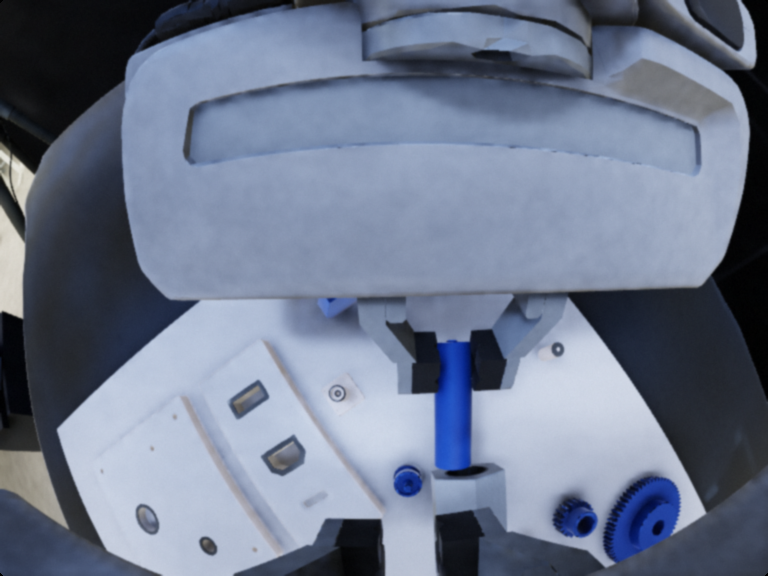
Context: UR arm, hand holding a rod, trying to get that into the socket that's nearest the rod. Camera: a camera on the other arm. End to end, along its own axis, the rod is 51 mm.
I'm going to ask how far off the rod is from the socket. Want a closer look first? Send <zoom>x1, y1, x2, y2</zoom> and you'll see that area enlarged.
<zoom>350, 320, 560, 530</zoom>
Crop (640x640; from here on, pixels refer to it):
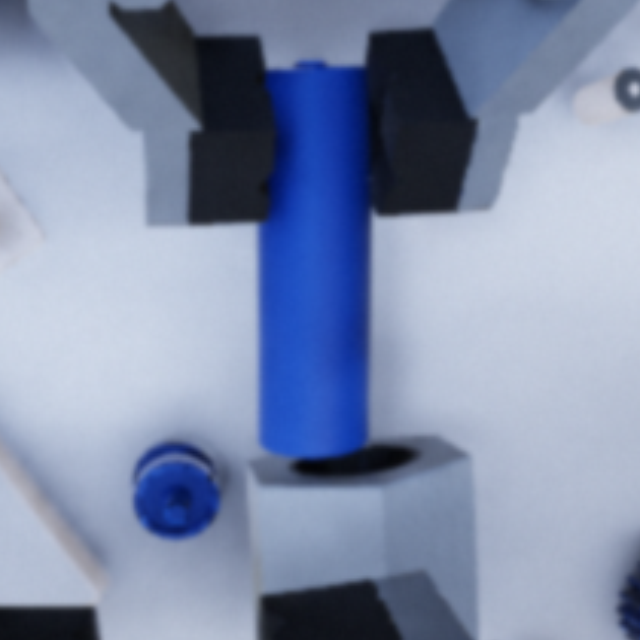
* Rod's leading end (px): (312, 442)
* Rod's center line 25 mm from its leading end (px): (314, 260)
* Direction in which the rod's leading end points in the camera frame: [0.01, 0.98, -0.18]
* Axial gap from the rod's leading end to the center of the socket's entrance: 4.1 mm
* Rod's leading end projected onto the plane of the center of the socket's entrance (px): (314, 471)
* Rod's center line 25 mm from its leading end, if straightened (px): (299, 258)
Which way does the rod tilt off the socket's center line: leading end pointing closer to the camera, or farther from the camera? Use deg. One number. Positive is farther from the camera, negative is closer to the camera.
8
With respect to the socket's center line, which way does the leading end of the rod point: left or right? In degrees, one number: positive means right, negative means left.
-5
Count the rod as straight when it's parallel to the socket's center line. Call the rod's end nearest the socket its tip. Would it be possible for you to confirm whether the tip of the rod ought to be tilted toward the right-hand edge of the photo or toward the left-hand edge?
It ought to be tilted toward the right-hand edge.
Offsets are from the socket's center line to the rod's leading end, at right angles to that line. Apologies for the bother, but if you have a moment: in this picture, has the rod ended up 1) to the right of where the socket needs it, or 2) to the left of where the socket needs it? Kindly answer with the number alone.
2
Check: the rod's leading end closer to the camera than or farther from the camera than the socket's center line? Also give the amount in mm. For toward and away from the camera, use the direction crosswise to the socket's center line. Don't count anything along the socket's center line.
4.6 mm closer
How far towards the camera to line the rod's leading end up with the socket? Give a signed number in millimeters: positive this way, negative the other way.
-4.6
